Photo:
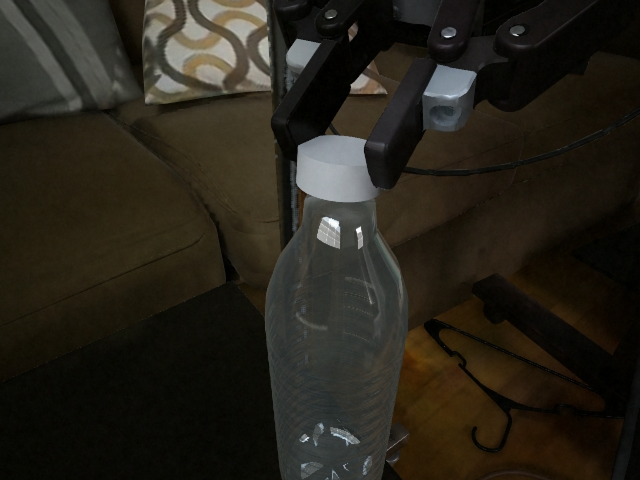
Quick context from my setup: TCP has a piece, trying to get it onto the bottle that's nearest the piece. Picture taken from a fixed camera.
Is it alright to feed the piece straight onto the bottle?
No. Tilt the piece's tail end 4° left and 6° towards the camera, pivoting on its bottom. Then slide it straight on.
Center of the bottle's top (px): [340, 201]
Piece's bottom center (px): [339, 183]
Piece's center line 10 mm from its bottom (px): [342, 155]
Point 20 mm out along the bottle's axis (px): [342, 147]
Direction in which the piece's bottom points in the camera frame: [-0.08, 0.86, 0.51]
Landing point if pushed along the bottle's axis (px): [338, 201]
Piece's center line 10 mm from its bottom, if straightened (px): [340, 156]
